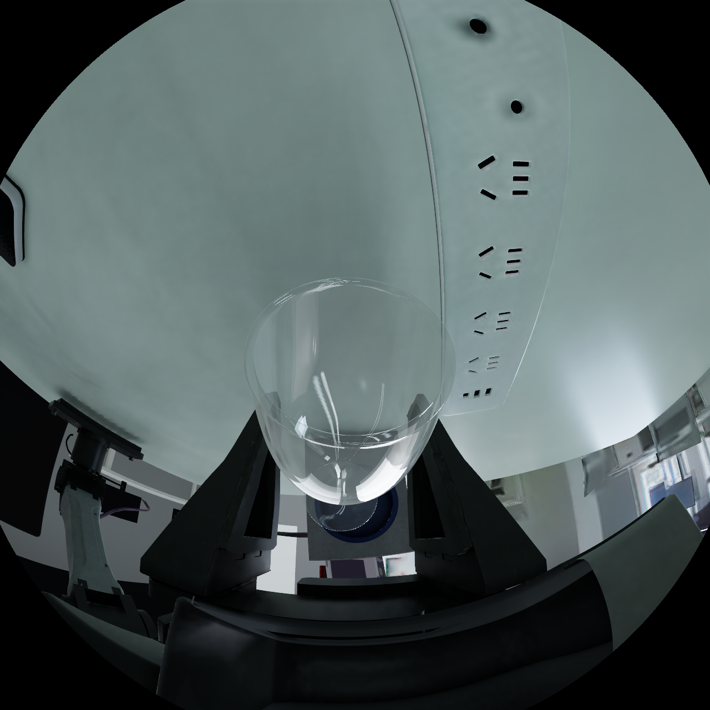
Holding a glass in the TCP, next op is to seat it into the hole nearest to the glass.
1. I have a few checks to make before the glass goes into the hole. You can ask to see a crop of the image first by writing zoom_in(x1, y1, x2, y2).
zoom_in(90, 340, 380, 630)
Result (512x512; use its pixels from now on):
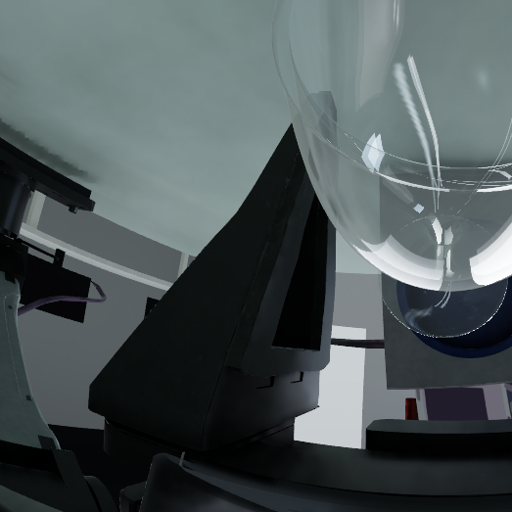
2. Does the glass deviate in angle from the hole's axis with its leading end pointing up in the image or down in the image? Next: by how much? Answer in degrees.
Down, 1°
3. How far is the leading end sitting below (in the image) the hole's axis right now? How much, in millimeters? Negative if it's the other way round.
-5.8
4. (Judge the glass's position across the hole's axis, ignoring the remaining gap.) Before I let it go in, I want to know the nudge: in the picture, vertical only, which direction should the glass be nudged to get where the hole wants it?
Down
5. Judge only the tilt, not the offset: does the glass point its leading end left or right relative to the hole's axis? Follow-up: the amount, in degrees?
Left, 6°
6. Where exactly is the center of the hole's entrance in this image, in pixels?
x=470, y=287
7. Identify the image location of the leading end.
x=443, y=275
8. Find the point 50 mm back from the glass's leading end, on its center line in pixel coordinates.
x=444, y=258
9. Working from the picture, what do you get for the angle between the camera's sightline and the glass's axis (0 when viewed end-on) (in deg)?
9°
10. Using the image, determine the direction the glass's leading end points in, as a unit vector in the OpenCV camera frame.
[-0.06, 0.63, 0.78]
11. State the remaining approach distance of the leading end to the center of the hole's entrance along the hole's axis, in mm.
Hard to tell when looking along the axis: roughly 0 to 10 mm. A look from the side would help.
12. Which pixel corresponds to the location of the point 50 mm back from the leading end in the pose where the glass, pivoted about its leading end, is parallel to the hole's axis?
x=432, y=259
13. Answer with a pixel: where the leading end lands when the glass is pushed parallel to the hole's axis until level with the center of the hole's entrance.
x=443, y=276
